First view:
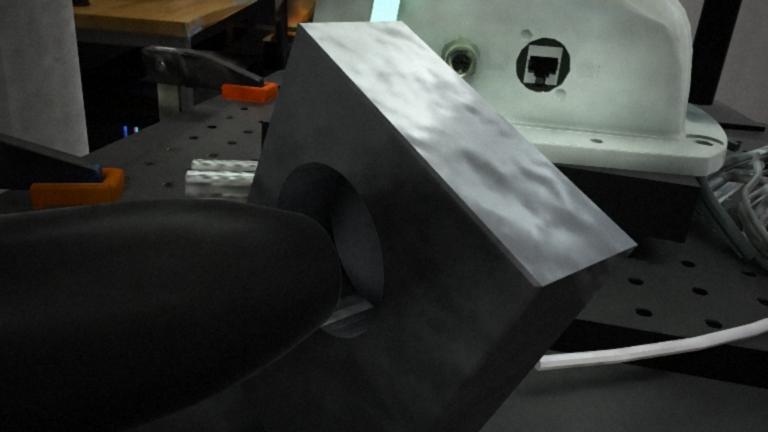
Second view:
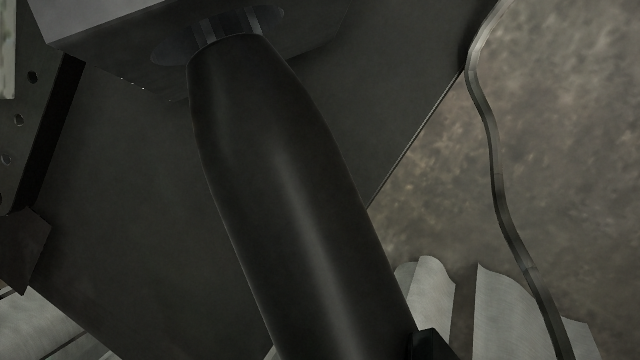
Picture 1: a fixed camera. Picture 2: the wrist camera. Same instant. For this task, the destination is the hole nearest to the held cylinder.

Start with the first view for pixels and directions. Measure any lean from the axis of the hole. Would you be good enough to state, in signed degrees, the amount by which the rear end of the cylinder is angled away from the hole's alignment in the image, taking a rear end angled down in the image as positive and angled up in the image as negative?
-3°

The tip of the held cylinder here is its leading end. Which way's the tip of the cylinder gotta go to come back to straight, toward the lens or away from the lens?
Toward

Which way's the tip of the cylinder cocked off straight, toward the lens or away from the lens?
Away

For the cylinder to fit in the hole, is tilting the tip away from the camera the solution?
No

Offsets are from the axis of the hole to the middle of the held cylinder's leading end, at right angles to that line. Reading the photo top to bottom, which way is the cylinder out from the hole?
Toward the bottom

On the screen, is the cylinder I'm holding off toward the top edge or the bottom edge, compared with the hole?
bottom

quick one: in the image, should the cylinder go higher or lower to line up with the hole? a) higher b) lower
a

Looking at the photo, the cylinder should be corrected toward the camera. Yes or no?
Yes

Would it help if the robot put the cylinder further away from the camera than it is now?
No

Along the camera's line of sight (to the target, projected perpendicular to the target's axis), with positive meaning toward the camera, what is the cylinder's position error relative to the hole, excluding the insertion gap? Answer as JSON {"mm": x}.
{"mm": -4}
